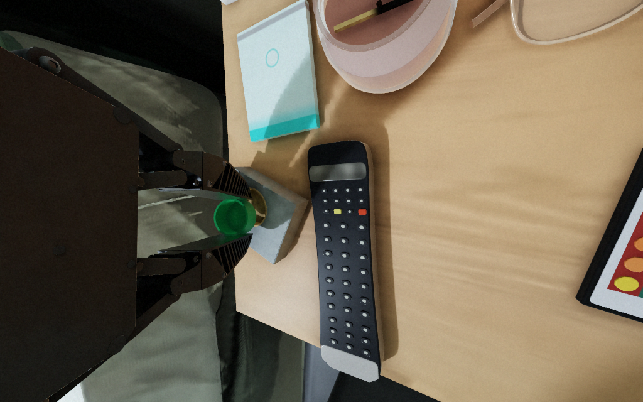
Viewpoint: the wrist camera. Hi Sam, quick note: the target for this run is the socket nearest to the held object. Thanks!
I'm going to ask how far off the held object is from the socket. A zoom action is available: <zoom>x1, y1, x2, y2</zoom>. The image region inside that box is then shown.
<zoom>190, 150, 290, 250</zoom>
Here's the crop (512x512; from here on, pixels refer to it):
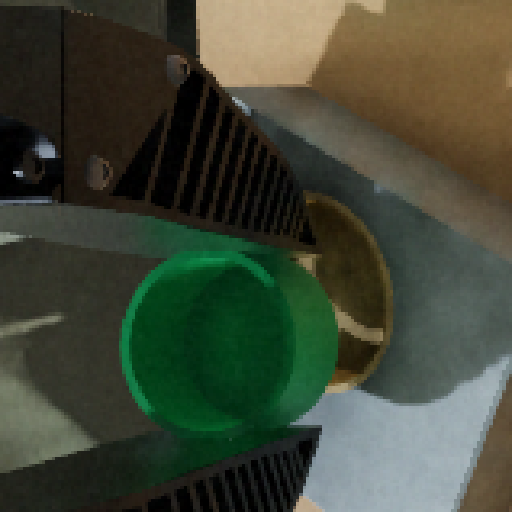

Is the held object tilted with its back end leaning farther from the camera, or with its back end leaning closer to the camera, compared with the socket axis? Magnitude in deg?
Closer, 17°

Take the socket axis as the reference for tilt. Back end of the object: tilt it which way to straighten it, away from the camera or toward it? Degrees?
Away from the camera, 17°

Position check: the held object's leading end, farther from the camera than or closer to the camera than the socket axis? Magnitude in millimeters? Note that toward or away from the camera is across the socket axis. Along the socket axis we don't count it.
Farther, 8.5 mm

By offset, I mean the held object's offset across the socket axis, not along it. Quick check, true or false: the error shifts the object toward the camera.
False

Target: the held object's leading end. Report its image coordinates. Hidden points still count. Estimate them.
[260, 341]

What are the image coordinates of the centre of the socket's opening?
[311, 293]

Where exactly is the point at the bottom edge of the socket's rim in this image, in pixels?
[337, 385]

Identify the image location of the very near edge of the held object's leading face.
[341, 323]

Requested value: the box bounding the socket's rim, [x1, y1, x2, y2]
[242, 199, 386, 385]

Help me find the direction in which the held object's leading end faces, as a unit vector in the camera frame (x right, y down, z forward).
[0.19, 0.04, 0.98]

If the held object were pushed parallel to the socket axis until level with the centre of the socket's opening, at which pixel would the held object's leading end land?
[285, 334]

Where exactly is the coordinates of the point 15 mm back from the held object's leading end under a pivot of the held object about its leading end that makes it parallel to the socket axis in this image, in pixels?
[187, 362]

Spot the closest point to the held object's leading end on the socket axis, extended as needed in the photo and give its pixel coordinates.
[286, 299]
